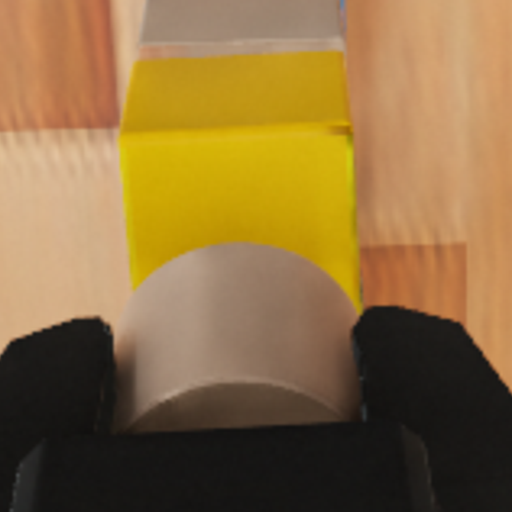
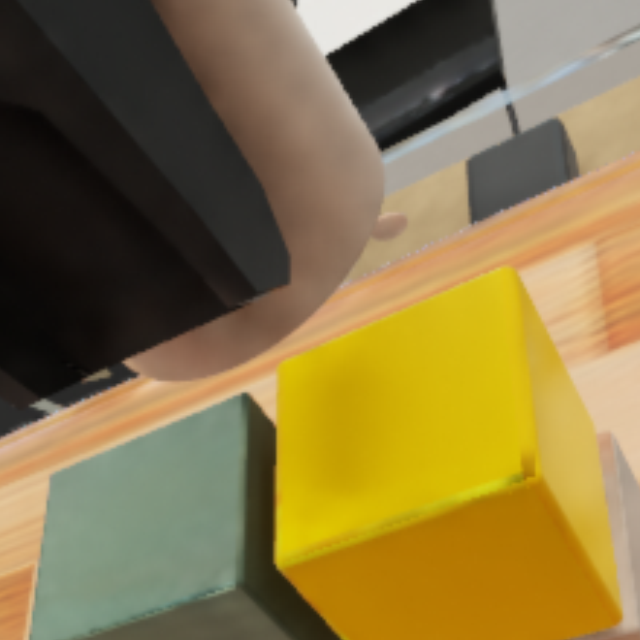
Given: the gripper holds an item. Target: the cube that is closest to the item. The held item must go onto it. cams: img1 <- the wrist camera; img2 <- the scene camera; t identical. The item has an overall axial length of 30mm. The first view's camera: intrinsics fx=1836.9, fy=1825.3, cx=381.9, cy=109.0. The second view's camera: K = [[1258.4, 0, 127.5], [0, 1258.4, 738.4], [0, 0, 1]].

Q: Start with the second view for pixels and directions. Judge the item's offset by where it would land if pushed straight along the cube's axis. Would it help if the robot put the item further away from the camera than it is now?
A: No
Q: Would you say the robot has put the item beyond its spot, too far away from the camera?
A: Yes
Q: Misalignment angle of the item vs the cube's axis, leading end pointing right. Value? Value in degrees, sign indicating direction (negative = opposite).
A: +1
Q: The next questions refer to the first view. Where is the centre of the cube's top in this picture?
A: [242, 233]
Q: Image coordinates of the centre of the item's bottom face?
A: [239, 351]
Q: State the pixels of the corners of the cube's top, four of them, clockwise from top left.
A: [115, 137], [355, 124], [363, 324], [134, 338]
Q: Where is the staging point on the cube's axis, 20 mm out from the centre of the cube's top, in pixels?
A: [241, 306]
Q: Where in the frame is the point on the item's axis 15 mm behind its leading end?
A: [239, 422]
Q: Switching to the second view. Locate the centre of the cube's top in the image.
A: [390, 411]
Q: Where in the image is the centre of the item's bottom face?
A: [243, 254]
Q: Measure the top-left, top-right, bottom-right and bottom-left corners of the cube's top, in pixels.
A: [271, 360], [511, 255], [538, 475], [269, 567]
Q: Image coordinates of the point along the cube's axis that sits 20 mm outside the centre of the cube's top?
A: [300, 280]
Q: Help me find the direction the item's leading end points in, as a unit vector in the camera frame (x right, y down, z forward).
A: [0.58, 0.42, 0.70]
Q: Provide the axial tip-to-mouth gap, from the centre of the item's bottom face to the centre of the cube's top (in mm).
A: 25 mm
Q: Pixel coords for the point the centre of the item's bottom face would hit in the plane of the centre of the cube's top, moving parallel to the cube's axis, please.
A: [362, 419]
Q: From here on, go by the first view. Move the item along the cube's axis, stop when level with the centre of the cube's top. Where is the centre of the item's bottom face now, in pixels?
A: [240, 256]
